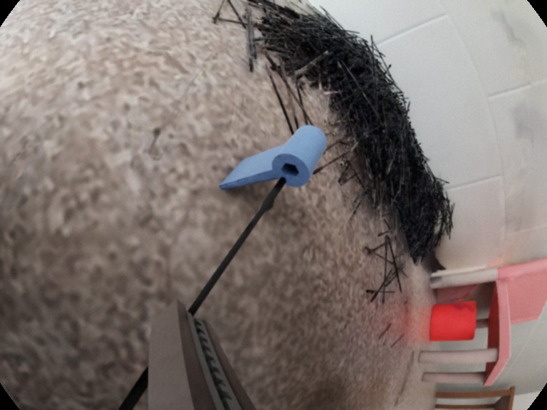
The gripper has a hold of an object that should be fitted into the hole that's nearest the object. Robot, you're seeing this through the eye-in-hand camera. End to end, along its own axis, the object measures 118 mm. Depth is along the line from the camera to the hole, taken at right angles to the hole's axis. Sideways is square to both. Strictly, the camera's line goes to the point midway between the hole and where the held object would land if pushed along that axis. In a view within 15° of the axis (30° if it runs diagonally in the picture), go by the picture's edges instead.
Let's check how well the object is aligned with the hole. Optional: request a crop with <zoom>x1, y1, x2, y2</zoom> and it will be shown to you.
<zoom>240, 160, 340, 260</zoom>
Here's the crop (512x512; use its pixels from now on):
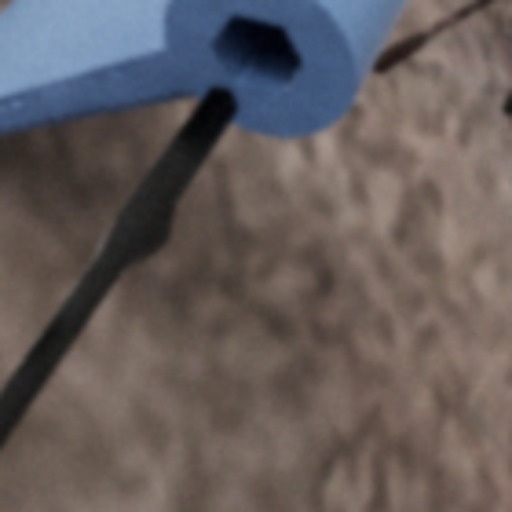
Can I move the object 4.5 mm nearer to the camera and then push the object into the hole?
No. Swing the object's rear end 4° further from the camera, pivoting on its leading end. Then make that move, and guide it straight in.
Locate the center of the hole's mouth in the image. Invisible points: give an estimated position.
(257, 55)
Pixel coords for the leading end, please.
(227, 96)
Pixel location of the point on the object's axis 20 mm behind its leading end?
(136, 225)
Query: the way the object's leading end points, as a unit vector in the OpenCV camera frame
[0.42, -0.63, 0.65]
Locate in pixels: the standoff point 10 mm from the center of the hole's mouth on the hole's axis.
(215, 119)
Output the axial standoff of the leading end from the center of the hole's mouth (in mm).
2.5
